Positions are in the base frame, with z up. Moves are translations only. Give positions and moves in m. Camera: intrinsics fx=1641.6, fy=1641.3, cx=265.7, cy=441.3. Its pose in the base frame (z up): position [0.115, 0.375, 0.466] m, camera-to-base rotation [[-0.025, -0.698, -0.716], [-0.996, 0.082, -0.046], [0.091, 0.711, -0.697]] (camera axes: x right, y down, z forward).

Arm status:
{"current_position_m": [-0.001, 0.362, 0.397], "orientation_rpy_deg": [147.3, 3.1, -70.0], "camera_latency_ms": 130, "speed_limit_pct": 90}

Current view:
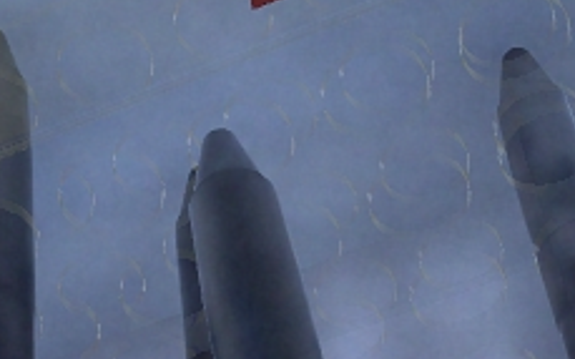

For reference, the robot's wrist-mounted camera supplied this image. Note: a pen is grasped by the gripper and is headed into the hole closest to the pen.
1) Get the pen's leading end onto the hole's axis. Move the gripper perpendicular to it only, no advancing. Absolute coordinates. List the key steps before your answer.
Now at [-0.001, 0.362, 0.397]
Move by [-0.004, -0.003, 0.000]
x: -0.001 - 0.004 = -0.005
y: 0.362 - 0.003 = 0.359
z: 0.397 + 0.000 = 0.397
Answer: [-0.005, 0.359, 0.397]
